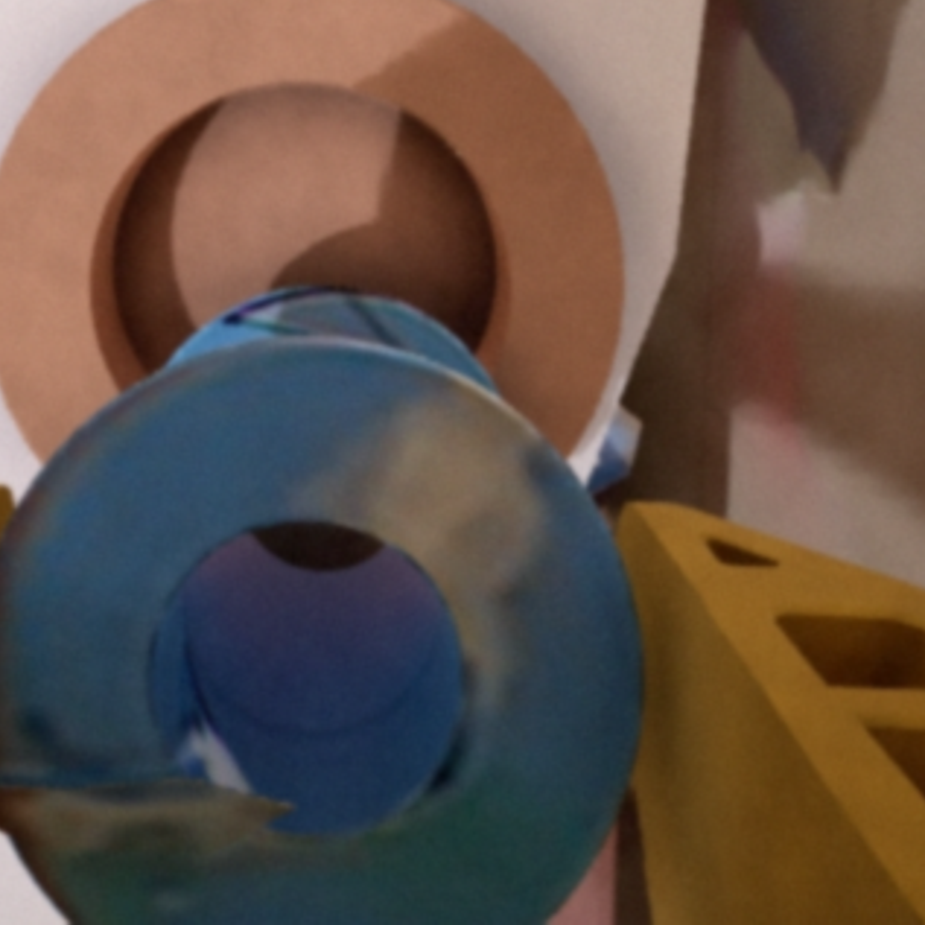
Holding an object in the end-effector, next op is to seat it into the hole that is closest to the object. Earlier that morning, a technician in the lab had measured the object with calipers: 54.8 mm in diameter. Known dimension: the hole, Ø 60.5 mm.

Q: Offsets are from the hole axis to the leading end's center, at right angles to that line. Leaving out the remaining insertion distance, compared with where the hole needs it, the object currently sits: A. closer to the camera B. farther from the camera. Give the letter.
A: B

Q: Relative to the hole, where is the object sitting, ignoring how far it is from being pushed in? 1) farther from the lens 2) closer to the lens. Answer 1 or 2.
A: 1

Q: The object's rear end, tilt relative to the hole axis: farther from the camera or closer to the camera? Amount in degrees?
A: closer, 10°

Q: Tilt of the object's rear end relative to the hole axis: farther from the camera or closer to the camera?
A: closer
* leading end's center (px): [323, 481]
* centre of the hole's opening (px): [299, 293]
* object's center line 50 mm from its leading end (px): [309, 637]
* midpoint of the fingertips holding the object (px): [317, 526]
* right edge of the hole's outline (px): [509, 316]
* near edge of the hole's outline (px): [322, 82]
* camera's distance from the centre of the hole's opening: 13.9 cm

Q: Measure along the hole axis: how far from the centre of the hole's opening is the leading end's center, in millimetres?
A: Unclear from nearly end-on: probably 4 to 19 mm. A side view would help.
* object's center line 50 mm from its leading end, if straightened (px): [309, 730]
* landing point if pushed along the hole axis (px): [324, 461]
